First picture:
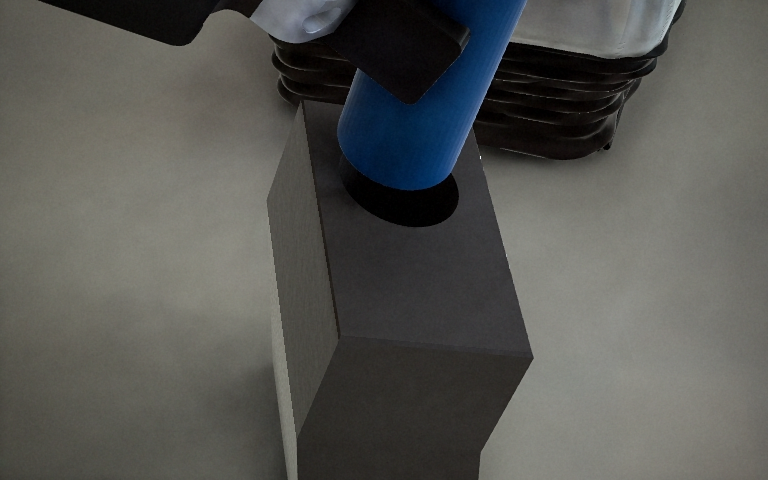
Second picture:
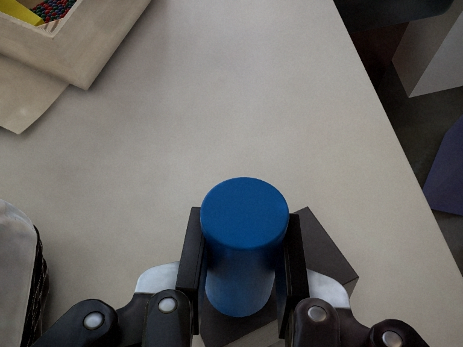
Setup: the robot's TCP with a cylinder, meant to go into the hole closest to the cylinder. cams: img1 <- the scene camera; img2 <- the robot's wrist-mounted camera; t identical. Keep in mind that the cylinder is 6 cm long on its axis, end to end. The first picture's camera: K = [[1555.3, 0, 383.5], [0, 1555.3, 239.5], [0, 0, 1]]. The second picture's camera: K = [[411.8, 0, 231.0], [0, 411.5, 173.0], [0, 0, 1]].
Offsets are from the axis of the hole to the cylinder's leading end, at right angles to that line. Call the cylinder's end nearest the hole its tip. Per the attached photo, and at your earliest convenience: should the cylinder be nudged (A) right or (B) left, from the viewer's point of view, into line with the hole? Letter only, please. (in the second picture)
A

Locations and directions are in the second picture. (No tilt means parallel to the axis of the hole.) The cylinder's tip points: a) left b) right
a

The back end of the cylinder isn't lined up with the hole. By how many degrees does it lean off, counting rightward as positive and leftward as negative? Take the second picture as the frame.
+4°

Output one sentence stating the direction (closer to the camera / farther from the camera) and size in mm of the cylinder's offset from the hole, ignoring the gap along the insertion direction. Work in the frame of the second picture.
The cylinder is 3.9 mm closer to the camera.

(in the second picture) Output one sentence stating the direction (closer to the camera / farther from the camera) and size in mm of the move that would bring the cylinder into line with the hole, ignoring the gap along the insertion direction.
Move it 3.9 mm farther from the camera.
